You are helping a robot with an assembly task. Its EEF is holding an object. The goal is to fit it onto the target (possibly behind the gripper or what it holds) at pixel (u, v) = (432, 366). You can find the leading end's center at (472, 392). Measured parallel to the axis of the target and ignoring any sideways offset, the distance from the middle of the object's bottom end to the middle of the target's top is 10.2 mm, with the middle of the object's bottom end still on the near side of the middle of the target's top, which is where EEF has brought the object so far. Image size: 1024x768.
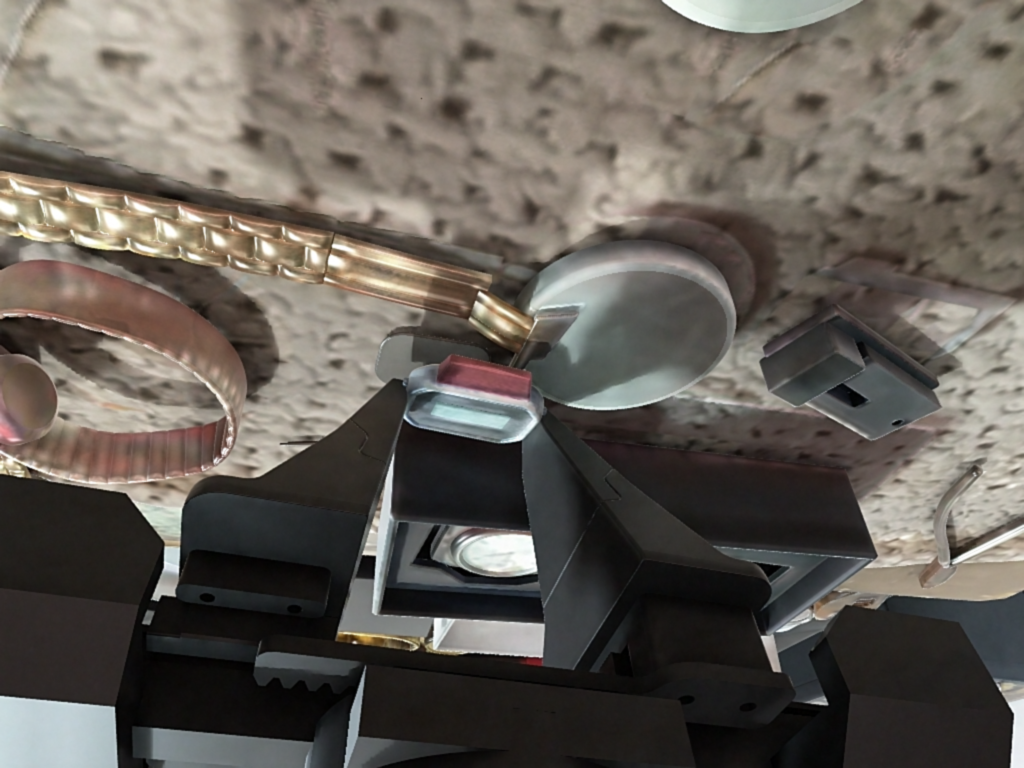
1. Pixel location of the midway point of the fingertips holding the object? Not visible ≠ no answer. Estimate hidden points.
(474, 404)
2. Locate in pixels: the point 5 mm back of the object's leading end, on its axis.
(470, 409)
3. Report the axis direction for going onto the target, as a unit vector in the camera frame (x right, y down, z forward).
[-0.05, -0.79, 0.61]
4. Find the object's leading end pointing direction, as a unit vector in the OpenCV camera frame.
[0.09, -0.89, 0.44]
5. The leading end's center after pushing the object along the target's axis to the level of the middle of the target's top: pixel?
(472, 362)
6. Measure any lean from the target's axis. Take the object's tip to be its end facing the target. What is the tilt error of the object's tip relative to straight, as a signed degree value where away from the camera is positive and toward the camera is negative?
-12°
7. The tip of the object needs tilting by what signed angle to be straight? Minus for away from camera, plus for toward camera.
-12°
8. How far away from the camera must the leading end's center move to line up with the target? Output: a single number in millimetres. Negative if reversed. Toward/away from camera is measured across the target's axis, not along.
+2
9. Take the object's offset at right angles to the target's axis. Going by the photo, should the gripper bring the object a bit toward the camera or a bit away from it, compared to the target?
A bit away from the camera, 2 mm.
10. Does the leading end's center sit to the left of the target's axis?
no
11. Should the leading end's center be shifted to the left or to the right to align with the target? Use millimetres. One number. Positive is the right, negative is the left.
-11
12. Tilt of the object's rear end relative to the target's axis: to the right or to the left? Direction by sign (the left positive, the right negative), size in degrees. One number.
+7
